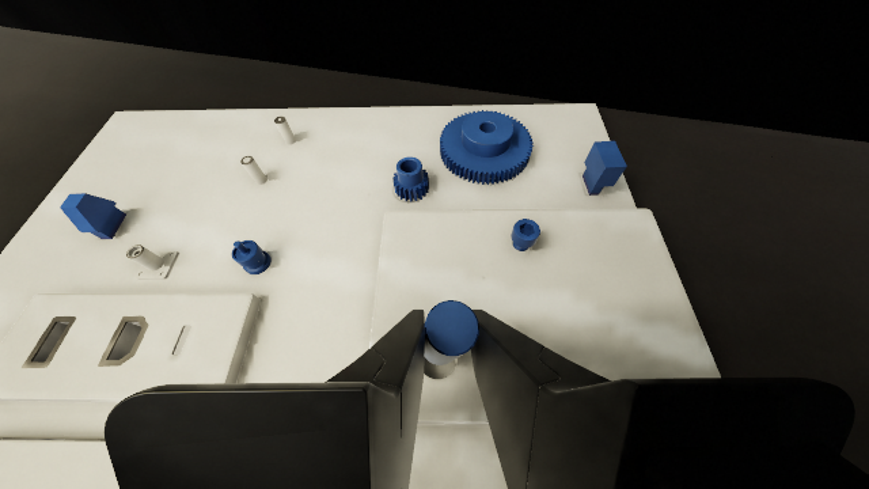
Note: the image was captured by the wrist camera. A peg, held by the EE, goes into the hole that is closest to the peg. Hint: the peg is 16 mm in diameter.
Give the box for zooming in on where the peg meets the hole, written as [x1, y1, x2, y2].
[350, 250, 490, 390]
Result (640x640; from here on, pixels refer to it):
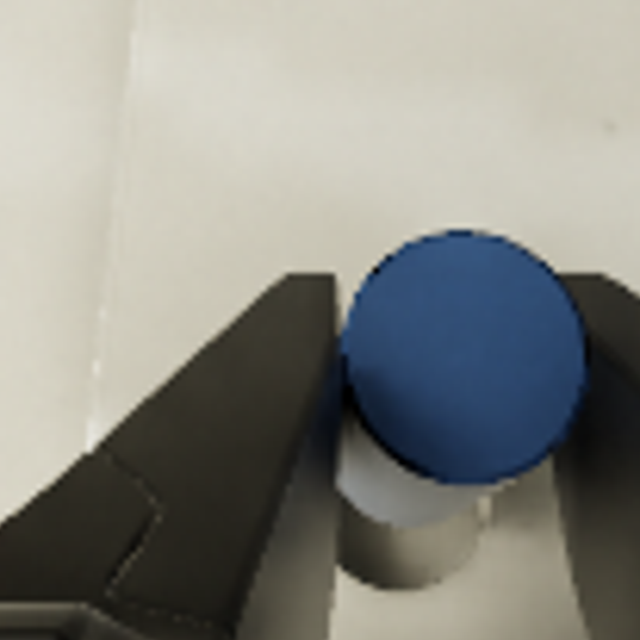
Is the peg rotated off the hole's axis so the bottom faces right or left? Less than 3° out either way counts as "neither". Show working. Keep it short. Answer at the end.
Bottom at (410, 437)
30 mm back along its center line: (439, 393)
If it were straight, that would be at (405, 345)
The difference has a component of 32.7 px right
At about 13.14 px/mm, that's 32.7 / 13.14 = 2.5 mm
Its top leans asin(2.5 / 30) = 5° that way, so its bottom points left
Answer: Left
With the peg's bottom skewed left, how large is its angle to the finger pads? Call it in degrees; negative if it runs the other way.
1
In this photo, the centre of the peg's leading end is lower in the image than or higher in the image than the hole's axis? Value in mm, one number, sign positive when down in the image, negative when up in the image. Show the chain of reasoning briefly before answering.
Bottom at (410, 437), hole at (400, 496)
Gap along the axis ≈ 5.0 mm
Pushed straight in, it lands at (411, 449)
Its miss has a component of 46.9 px up in the image
Scale that way ≈ 10.71 px/mm
Offset = 46.9 / 10.71 = 4.4 mm
Answer: -4.4
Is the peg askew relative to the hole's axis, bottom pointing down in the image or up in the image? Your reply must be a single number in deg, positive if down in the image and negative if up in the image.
-7
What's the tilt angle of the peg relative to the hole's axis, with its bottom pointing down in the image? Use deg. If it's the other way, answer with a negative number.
-7
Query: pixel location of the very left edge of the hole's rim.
(312, 497)
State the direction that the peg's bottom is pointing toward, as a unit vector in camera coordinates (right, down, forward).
[-0.06, 0.40, 0.91]
